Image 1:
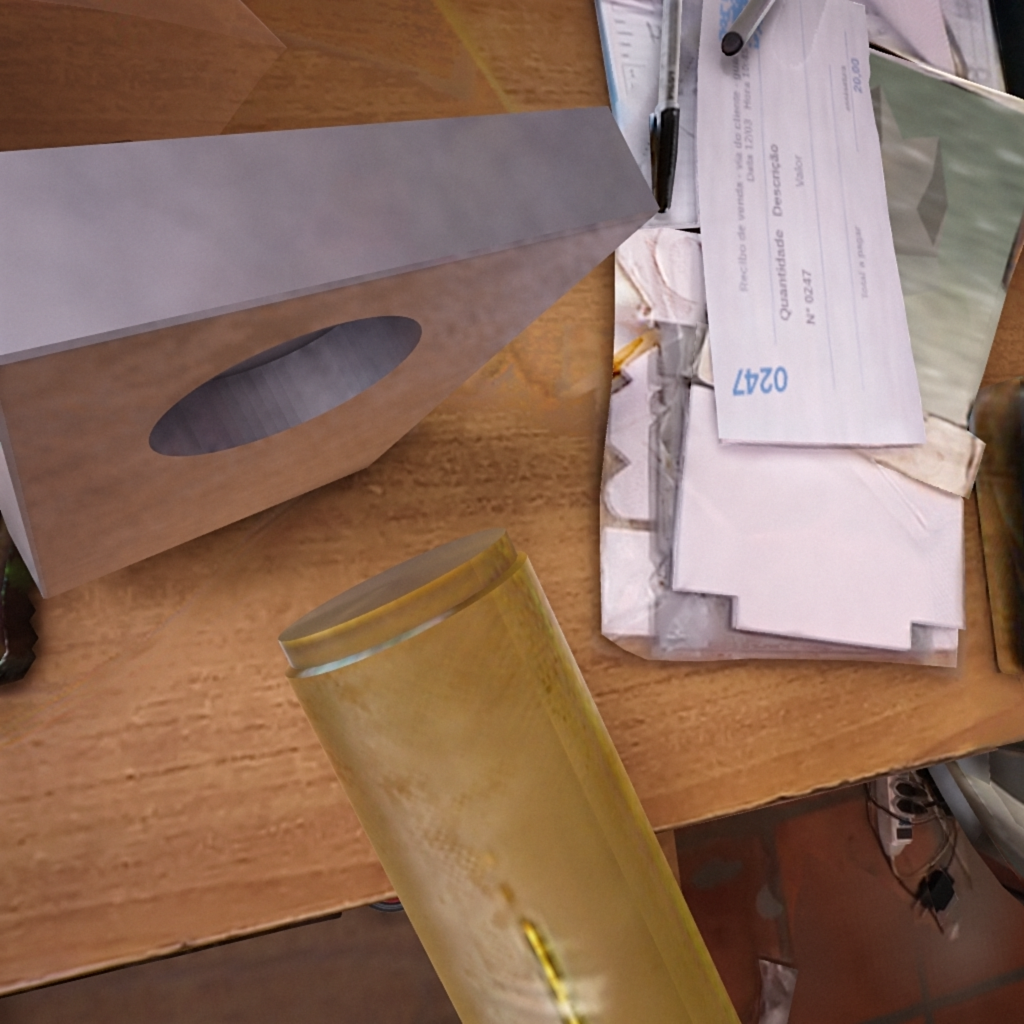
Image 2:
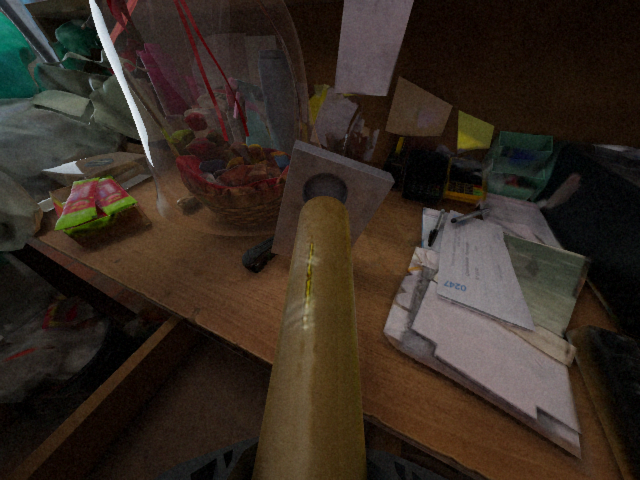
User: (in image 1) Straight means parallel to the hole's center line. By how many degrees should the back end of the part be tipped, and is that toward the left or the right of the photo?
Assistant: 1.7°, toward the right.
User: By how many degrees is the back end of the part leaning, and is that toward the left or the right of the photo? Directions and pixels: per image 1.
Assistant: 1.7°, toward the left.
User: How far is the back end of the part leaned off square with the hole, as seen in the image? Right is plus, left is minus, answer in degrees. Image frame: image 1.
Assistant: -1.7°
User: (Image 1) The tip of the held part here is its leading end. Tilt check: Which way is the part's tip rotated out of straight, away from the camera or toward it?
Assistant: The tip is rotated 5.5° toward the camera.
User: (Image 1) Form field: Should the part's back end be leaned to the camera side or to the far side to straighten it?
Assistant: The back end should be leaned 5.5° to the camera side.
